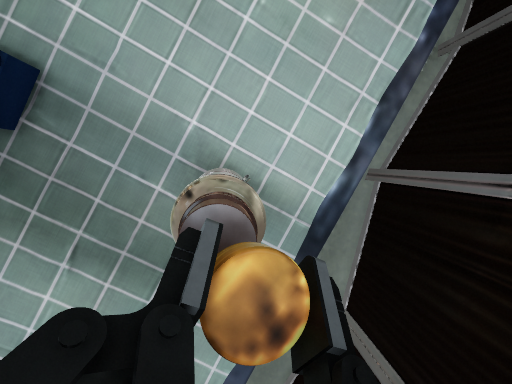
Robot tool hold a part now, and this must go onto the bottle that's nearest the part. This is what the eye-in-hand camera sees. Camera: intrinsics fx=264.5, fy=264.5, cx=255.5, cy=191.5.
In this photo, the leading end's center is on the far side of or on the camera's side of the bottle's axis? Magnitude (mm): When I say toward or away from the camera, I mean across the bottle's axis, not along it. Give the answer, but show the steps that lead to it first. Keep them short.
Leading end at (247,292), bottle at (217,242)
Gap along the axis ≈ 13.5 mm
Pushed straight on, it lands at (245,277)
Its miss has a component of 37.4 px away from the camera
Scale that way ≈ 2.2 px/mm
Offset = 37.4 / 2.2 = 17.0 mm
Answer: far side, 17.0 mm
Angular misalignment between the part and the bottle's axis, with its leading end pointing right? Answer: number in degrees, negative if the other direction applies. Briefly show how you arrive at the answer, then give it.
Leading end at (247,292)
10 mm back along its center line: (254,300)
If it were straight, that would be at (249,306)
The difference has a component of 4.7 px right
At about 2.8 px/mm, that's 4.7 / 2.8 = 1.7 mm
Its back end leans asin(1.7 / 10) = 10° that way, so its leading end points left
Answer: -10
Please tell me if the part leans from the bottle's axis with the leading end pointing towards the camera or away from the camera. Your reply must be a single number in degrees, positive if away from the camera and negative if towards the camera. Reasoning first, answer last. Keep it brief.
Leading end at (247,292)
10 mm back along its center line: (254,300)
If it were straight, that would be at (249,306)
The difference has a component of 5.1 px towards the camera
At about 2.64 px/mm, that's 5.1 / 2.64 = 1.9 mm
Its back end leans asin(1.9 / 10) = 11° that way, so its leading end points away from the camera
Answer: +11
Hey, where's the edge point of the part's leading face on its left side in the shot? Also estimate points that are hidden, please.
(196,300)
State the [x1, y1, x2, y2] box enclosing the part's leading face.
[196, 241, 294, 345]
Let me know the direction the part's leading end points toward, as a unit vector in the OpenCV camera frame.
[-0.27, 0.09, 0.96]
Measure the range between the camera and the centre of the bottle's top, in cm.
11.8 cm
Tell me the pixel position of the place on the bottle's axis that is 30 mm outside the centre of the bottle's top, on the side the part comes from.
(214,270)
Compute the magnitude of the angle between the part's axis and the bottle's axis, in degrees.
15°
